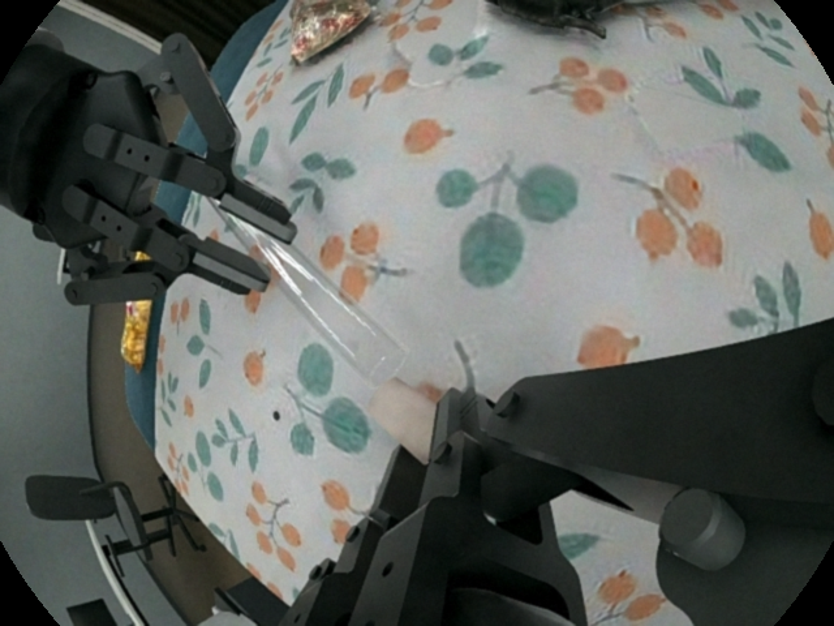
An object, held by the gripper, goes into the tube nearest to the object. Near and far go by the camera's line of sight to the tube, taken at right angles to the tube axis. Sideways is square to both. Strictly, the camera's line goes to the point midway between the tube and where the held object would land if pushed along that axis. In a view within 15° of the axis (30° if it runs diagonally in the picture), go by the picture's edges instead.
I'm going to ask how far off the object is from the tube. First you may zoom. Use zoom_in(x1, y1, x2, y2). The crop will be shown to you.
zoom_in(290, 320, 440, 470)
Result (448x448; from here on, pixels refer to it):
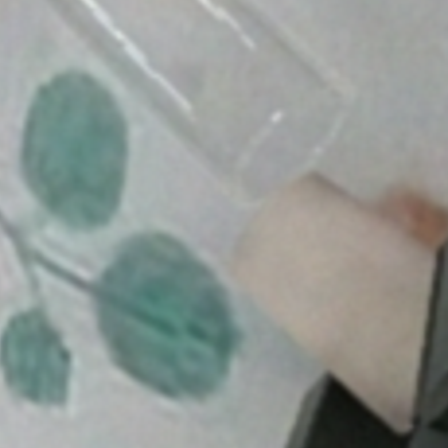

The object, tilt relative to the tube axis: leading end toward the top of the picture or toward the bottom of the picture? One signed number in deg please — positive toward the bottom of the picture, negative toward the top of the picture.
5

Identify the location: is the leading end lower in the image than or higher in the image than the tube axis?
Lower

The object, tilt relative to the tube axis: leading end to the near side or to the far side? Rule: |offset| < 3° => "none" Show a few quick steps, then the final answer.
If it were straight, the object would be seen about 73° from end-on
It's seen about 73° from end-on
Its tail end leans 73 - 73 = 0°
Answer: none

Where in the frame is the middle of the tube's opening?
(295, 146)

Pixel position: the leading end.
(273, 224)

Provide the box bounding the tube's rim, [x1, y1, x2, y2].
[240, 90, 347, 199]

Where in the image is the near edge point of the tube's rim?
(278, 125)

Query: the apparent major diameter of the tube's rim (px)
145

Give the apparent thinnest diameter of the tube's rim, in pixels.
49

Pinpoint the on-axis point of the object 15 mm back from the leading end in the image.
(373, 303)

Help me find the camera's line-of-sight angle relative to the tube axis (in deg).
70

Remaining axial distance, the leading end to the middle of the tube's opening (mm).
4.6 mm

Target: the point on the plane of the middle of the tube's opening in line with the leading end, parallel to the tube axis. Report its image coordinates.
(246, 197)
